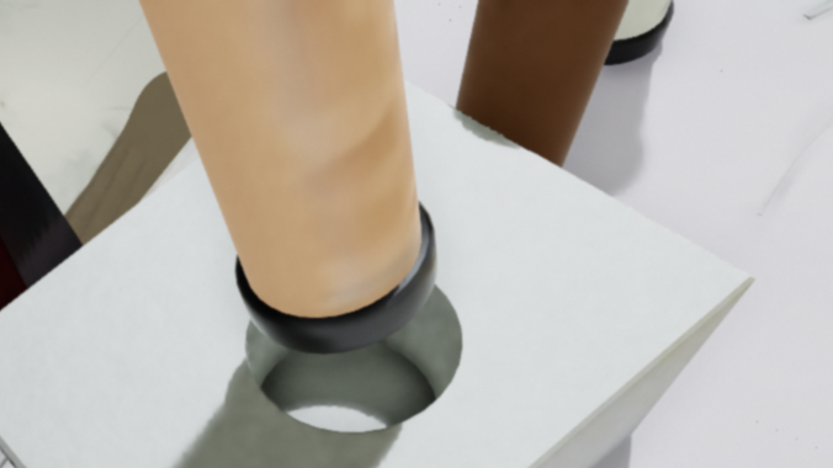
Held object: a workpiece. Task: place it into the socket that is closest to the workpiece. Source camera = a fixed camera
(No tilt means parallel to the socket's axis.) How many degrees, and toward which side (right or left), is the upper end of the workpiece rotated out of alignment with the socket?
9° to the left
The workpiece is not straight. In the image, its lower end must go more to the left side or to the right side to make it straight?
left
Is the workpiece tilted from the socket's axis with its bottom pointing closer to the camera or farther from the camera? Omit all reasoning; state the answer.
closer
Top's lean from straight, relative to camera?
2° away from the camera.
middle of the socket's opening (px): (350, 339)
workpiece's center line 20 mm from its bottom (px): (303, 125)
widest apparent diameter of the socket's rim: 217 px
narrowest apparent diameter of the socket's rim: 176 px
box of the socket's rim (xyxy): [246, 255, 462, 431]
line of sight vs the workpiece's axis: 39°
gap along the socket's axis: 11.5 mm
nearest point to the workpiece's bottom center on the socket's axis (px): (355, 277)
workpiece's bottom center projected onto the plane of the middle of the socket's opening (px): (333, 340)
